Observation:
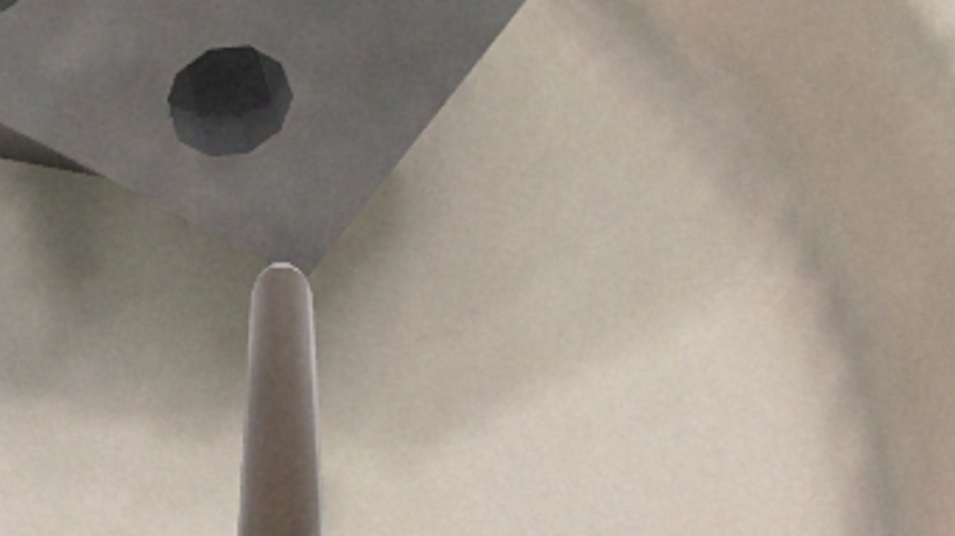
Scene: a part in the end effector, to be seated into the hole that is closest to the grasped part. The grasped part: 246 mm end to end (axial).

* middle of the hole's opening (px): [229, 101]

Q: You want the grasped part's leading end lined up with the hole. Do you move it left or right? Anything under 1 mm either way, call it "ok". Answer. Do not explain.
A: ok
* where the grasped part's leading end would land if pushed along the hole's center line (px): [236, 120]
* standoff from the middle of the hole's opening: 22.3 mm

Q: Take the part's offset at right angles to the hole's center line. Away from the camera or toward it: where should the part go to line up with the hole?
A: Toward it

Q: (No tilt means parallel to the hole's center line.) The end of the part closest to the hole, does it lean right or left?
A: It leans right.

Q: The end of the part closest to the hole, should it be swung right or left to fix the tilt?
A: It should be swung left.
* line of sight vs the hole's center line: 31°

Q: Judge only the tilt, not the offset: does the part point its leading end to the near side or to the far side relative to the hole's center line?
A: far side
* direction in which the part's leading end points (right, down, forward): [-0.02, -0.28, 0.96]
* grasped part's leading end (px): [281, 283]
